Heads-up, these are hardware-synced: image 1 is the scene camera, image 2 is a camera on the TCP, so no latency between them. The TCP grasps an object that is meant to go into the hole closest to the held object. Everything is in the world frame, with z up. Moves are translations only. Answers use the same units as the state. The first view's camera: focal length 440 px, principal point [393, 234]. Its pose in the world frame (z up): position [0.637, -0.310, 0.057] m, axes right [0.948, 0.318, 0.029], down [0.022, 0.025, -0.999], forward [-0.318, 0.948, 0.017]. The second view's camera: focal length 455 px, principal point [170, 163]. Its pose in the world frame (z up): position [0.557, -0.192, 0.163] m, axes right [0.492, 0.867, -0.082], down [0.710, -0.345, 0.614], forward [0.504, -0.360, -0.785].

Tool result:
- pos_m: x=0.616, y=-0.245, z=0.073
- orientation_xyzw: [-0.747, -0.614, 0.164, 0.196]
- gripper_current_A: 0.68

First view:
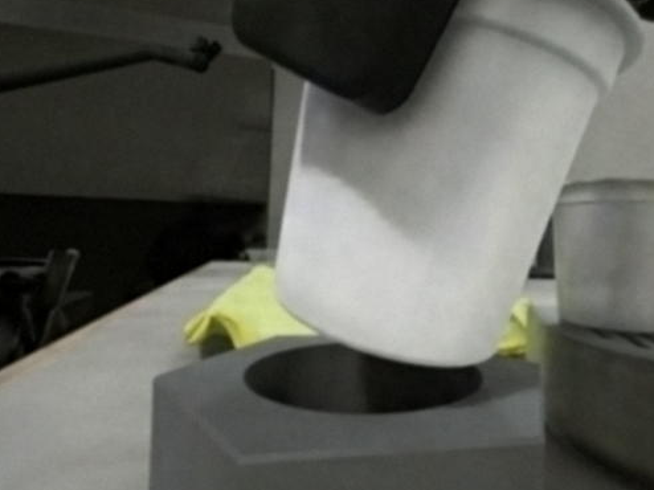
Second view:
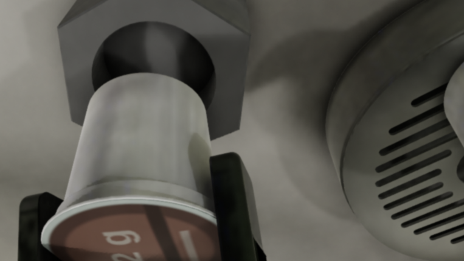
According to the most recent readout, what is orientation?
[-0.747, -0.614, 0.164, 0.196]
